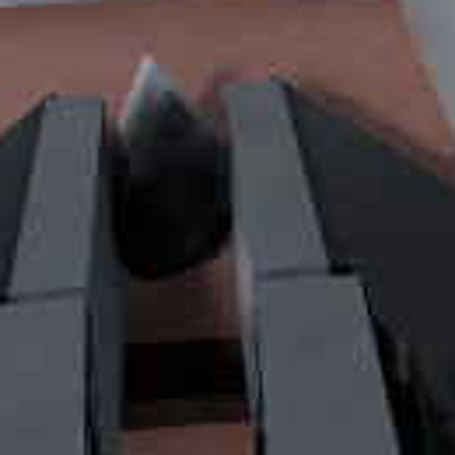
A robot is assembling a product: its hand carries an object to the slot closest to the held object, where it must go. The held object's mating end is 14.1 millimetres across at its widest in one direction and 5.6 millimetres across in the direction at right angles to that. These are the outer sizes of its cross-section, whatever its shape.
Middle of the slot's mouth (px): (176, 369)
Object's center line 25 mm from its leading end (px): (161, 66)
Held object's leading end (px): (171, 258)
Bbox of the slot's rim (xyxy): [93, 335, 260, 405]
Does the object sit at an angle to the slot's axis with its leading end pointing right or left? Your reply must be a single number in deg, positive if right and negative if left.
-1
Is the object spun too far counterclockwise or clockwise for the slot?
Counterclockwise
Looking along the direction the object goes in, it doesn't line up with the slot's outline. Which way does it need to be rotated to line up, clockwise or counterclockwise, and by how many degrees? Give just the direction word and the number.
clockwise 18
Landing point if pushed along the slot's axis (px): (174, 308)
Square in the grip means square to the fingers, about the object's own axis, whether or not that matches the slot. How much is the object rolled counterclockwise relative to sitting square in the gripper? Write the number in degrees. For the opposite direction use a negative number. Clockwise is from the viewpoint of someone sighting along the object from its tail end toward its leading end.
17
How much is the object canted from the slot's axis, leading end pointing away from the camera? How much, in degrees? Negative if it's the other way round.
5
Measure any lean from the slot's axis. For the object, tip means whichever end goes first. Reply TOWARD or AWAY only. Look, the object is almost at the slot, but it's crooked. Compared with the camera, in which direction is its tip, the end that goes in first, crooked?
AWAY
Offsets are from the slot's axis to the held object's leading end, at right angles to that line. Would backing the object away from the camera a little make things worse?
Yes
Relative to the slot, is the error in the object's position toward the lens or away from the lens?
Away from the lens
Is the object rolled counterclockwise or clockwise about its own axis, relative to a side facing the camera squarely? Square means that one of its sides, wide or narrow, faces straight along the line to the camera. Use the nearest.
Counterclockwise
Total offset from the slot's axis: 9.3 mm
